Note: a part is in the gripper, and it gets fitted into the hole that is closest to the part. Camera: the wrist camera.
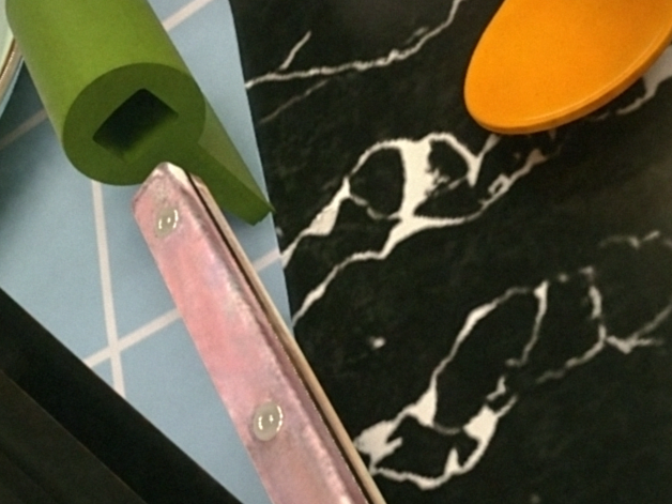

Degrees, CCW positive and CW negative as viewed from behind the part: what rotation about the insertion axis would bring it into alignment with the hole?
-9°
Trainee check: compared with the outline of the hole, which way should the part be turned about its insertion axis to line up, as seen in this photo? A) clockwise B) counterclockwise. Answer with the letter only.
A
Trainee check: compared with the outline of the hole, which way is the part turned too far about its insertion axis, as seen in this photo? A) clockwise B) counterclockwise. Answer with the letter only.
B
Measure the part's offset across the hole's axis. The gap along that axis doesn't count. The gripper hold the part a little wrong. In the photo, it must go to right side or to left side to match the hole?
Right side
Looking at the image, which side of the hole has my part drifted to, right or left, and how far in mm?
Left, 1 mm
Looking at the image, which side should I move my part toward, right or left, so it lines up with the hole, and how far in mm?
Right, 1 mm
